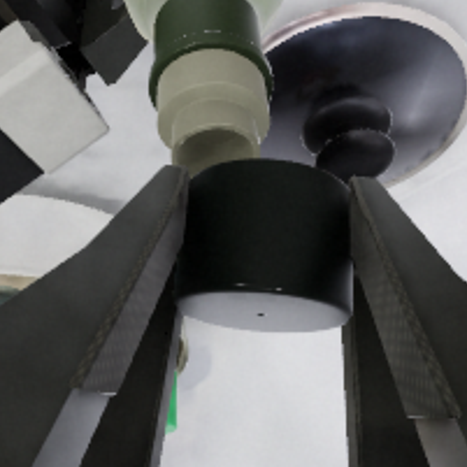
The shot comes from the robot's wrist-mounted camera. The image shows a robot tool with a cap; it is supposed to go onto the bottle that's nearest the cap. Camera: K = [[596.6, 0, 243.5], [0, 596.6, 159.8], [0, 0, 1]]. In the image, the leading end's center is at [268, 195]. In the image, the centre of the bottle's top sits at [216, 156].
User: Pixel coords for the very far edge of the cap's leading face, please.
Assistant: [273, 225]
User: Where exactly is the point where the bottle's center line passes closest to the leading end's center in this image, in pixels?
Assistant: [221, 216]
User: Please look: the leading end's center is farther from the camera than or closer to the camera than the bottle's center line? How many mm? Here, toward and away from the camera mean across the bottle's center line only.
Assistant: Closer, 4.6 mm
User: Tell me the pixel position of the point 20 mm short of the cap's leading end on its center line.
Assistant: [261, 303]
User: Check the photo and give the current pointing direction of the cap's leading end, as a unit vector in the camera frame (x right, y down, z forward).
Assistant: [0.08, -0.89, 0.46]
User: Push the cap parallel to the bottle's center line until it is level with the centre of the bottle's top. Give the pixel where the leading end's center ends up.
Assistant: [259, 136]
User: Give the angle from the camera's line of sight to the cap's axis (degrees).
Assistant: 66°
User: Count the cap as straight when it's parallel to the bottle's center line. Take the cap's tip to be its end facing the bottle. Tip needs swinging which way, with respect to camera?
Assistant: Away from the camera.
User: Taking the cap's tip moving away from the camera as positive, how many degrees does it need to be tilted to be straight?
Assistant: 14°
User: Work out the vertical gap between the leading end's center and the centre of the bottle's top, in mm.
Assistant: 15.4 mm
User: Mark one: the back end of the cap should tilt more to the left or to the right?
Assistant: right
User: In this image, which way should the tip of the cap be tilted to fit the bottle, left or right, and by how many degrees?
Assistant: Left, 11 degrees
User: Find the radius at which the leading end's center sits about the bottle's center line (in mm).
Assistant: 10.3 mm
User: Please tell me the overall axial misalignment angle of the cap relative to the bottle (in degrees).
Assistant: 18°
